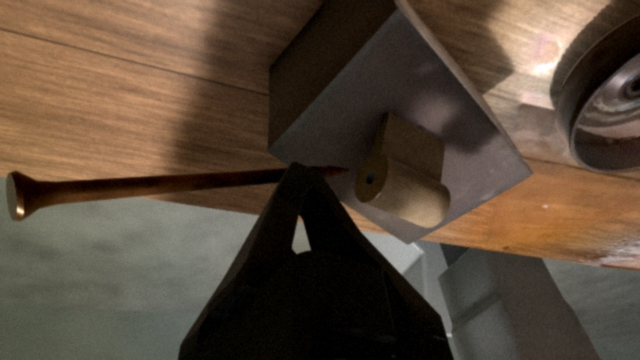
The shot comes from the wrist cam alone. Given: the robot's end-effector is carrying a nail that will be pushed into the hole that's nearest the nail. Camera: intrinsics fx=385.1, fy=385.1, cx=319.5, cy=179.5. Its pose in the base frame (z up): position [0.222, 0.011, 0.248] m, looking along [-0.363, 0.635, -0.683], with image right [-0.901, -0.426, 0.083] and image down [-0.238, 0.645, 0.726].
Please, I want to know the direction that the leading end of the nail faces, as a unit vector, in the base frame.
[-0.85, 0.14, -0.50]
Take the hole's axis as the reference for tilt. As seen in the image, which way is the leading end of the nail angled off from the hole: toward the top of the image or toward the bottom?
top
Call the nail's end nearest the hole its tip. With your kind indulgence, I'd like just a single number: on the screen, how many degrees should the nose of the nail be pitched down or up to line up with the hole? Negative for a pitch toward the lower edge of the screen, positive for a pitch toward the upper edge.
-16.7°
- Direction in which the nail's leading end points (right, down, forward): [0.67, -0.07, 0.74]
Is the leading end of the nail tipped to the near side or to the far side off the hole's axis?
Far side
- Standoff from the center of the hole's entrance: 12.2 mm
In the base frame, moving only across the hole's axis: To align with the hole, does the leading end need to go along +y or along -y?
-y
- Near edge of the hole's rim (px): (373,179)
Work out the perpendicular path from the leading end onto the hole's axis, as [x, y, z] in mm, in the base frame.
[-0.3, -1.9, 1.5]
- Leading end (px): (348,169)
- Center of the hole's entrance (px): (370,178)
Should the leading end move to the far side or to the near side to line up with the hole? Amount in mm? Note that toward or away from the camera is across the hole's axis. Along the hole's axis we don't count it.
Near side, 2.3 mm
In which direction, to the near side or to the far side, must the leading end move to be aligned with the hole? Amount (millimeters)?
Near side, 2.3 mm
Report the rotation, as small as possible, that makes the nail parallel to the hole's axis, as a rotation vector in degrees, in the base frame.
[5, 30, 1]
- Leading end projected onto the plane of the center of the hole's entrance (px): (367,178)
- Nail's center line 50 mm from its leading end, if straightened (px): (255,129)
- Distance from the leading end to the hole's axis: 2.4 mm
